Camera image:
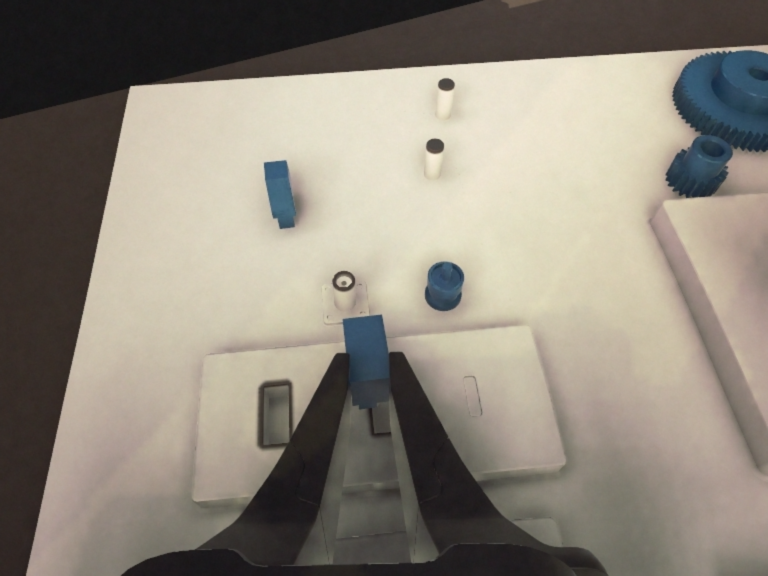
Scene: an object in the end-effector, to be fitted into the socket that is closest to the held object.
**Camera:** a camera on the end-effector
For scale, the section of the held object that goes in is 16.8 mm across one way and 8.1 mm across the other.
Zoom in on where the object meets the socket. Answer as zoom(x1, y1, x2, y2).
zoom(300, 330, 440, 470)
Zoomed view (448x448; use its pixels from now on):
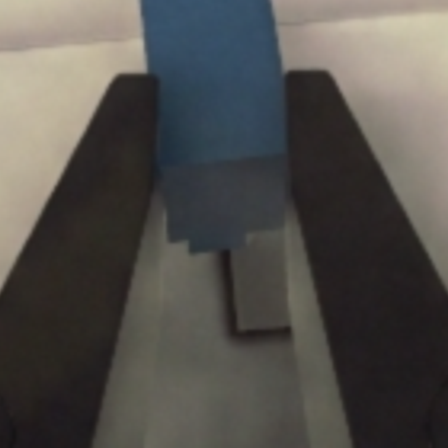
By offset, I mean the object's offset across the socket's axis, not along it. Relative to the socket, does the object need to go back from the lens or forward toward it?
Forward toward the lens, 4.9 mm.
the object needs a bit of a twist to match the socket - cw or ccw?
cw
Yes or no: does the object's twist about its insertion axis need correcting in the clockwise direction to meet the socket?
Yes
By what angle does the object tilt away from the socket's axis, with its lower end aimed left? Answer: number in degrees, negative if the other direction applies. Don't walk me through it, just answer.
1
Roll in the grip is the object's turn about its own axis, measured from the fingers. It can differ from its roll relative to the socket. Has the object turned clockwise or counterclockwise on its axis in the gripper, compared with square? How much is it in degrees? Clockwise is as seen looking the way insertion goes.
Counterclockwise, 7°
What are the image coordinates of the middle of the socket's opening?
(282, 232)
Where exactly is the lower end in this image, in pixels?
(217, 173)
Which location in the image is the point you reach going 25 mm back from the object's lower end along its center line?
(213, 61)
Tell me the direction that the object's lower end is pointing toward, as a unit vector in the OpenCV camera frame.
[-0.01, 0.55, 0.83]
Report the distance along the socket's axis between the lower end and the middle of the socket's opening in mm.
4.3 mm
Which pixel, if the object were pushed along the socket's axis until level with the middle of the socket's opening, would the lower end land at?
(218, 189)
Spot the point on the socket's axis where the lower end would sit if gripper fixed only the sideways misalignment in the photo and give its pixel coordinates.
(282, 217)
